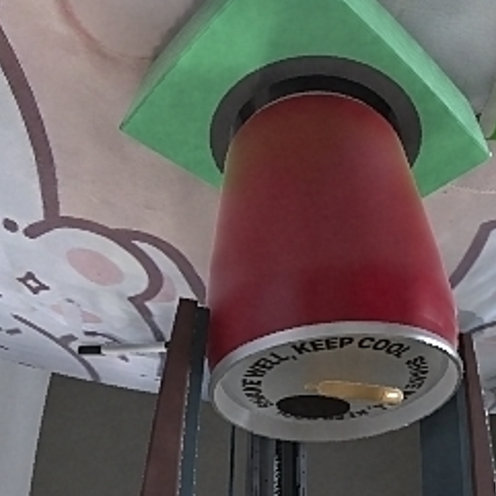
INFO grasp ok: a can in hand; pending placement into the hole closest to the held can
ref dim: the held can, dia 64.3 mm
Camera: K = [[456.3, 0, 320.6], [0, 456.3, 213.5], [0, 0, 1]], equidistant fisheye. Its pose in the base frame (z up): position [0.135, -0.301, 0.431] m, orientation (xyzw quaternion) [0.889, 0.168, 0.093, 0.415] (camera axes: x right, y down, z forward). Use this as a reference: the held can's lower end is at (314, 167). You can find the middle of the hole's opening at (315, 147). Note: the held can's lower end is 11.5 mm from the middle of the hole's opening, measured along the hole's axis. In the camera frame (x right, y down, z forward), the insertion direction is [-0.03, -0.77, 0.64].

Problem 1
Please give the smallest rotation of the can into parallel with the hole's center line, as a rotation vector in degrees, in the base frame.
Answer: [8, 1, 0]

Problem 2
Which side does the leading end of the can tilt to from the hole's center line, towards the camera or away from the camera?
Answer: Away

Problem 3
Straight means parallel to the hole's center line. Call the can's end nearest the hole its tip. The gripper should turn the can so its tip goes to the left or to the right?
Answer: So the tip goes to the right.

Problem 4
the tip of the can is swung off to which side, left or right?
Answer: left

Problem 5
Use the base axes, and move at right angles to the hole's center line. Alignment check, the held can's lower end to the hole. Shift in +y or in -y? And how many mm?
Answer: 0.1 mm -y

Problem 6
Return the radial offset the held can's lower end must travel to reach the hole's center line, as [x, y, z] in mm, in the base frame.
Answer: [0.6, -0.1, 0.0]

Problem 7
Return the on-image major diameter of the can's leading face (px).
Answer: 170

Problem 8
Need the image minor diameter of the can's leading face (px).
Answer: 137

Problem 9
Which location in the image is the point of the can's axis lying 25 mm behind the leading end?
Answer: (319, 214)

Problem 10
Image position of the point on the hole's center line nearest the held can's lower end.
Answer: (316, 168)

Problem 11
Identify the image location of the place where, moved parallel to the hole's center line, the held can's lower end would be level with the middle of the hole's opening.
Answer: (314, 146)
